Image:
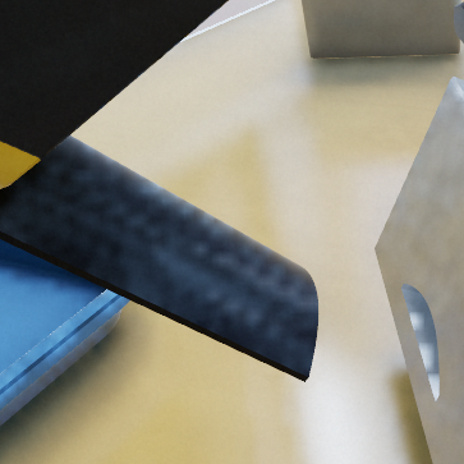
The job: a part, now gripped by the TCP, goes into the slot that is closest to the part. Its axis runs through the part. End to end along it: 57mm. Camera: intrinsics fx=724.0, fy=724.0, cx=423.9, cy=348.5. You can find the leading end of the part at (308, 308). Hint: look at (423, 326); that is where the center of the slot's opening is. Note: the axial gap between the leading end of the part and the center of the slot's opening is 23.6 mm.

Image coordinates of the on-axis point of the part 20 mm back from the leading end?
(213, 258)

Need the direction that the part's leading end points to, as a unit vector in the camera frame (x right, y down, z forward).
[0.75, 0.41, 0.52]

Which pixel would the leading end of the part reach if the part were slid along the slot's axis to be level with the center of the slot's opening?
(419, 335)

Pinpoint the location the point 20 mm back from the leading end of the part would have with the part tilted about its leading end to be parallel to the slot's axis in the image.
(201, 282)

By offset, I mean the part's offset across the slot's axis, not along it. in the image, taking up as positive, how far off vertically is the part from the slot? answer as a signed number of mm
-1.9 mm

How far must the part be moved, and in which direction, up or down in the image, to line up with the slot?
1.9 mm up

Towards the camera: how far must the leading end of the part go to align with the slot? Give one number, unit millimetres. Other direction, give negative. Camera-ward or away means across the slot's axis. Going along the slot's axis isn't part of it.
0.8

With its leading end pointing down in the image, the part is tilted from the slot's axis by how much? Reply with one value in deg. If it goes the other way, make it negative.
14

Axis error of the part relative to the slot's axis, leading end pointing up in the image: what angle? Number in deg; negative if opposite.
-14

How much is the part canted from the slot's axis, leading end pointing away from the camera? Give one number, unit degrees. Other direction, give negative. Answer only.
8

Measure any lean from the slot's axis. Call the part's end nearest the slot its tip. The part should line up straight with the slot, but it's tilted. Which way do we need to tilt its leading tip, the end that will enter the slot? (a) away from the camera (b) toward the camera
b
